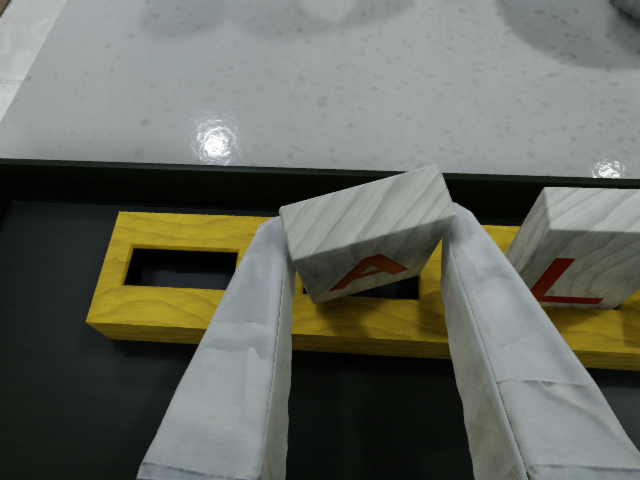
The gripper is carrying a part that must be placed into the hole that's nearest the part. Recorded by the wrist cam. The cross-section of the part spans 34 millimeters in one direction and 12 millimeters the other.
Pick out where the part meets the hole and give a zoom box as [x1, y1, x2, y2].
[240, 60, 540, 360]
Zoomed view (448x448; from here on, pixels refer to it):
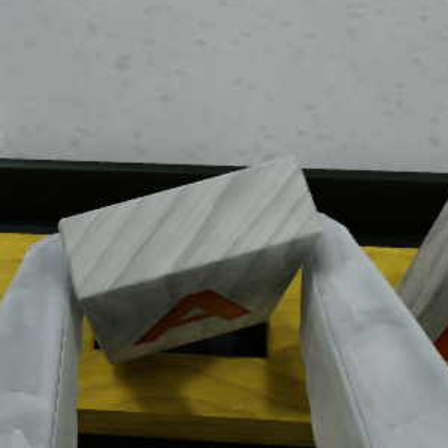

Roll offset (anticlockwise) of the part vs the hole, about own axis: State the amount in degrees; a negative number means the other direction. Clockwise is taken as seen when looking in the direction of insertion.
19

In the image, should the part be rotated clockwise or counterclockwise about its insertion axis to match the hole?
clockwise

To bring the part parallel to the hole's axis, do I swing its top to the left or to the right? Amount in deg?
left, 1°

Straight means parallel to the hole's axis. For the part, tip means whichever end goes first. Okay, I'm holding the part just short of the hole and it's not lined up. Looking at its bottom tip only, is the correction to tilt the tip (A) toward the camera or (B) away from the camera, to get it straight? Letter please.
A

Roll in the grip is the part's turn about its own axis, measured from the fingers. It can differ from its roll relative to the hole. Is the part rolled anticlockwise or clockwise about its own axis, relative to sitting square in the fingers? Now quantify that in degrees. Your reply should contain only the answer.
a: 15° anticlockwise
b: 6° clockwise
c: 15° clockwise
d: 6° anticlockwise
a

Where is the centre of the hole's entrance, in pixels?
[180, 322]

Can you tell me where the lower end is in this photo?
[180, 315]

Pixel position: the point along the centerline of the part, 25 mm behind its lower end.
[183, 284]

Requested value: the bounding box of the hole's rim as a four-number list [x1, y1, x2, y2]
[91, 287, 269, 358]

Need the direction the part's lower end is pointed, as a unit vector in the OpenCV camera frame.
[0.06, 0.27, 0.96]

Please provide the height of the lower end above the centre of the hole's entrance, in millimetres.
4 mm

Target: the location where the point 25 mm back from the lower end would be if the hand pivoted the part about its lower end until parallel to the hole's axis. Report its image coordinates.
[182, 256]

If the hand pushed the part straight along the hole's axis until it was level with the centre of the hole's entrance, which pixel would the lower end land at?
[180, 323]
